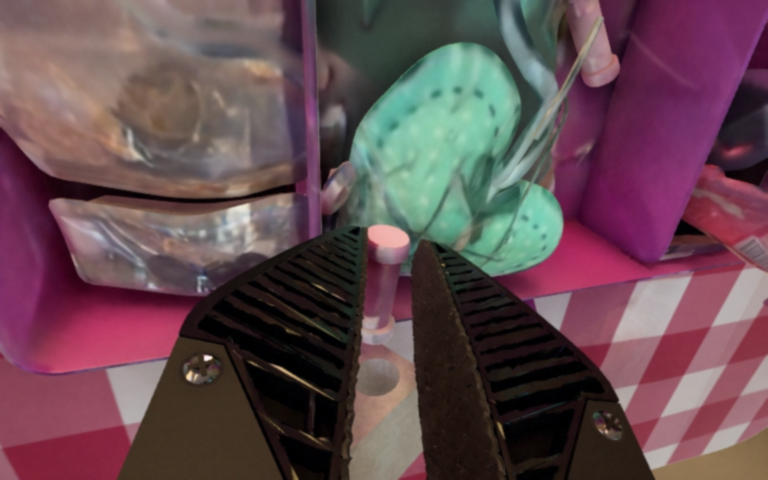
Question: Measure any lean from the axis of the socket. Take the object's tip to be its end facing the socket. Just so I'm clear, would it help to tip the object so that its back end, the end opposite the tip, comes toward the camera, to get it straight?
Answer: No

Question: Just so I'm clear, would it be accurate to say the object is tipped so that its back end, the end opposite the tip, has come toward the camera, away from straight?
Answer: Yes

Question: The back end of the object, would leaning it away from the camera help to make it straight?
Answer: Yes

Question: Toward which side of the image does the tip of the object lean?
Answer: Left

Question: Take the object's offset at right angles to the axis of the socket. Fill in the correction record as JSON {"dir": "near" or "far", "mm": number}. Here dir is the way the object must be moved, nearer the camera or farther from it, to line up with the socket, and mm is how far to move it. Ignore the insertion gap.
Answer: {"dir": "near", "mm": 2.8}
